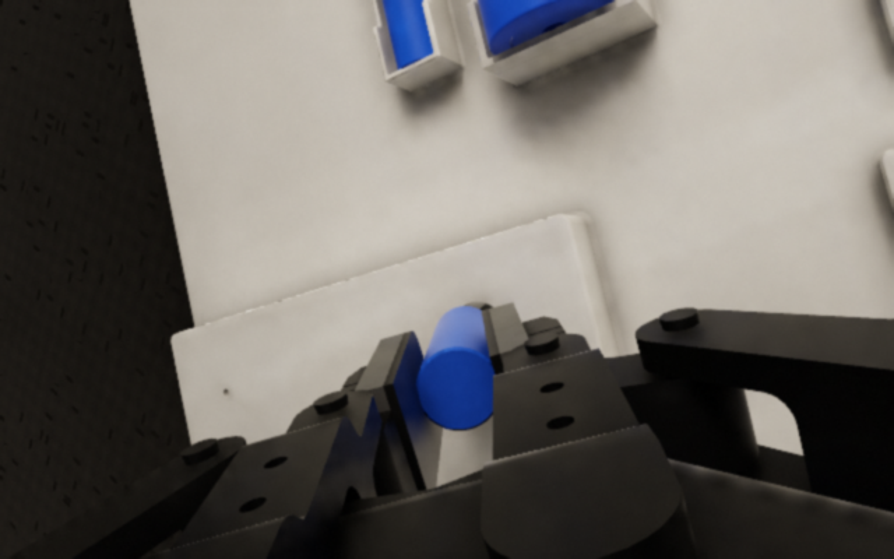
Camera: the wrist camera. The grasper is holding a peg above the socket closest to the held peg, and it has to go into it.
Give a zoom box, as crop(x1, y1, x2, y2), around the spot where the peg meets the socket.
crop(170, 170, 500, 500)
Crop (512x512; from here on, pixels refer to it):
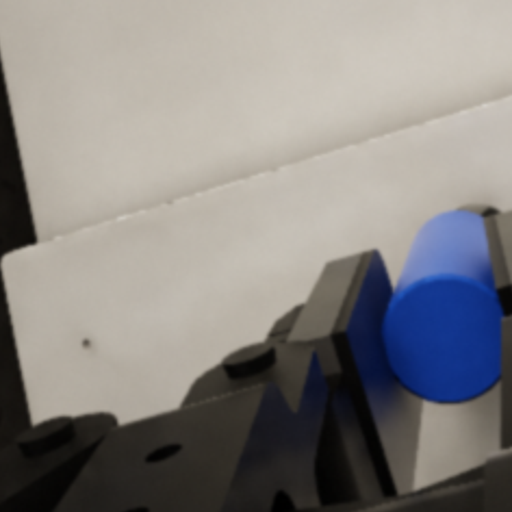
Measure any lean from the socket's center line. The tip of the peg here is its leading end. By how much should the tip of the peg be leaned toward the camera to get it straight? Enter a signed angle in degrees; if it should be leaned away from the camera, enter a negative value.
25.1°
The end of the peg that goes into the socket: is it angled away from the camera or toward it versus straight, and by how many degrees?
Away from the camera, 25.1°
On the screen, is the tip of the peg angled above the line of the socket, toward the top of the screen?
Yes
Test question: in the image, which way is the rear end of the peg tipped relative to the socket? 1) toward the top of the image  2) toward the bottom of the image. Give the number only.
2
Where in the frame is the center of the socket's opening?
(477, 255)
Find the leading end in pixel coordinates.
(458, 257)
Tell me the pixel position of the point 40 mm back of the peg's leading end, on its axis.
(450, 320)
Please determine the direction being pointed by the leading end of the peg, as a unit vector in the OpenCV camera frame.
[0.05, -0.12, 0.99]
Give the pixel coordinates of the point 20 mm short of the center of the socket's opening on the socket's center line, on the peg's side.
(416, 269)
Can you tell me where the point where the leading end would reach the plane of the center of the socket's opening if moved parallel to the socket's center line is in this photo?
(476, 253)
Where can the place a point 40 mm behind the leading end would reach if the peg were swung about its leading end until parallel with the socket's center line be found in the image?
(312, 292)
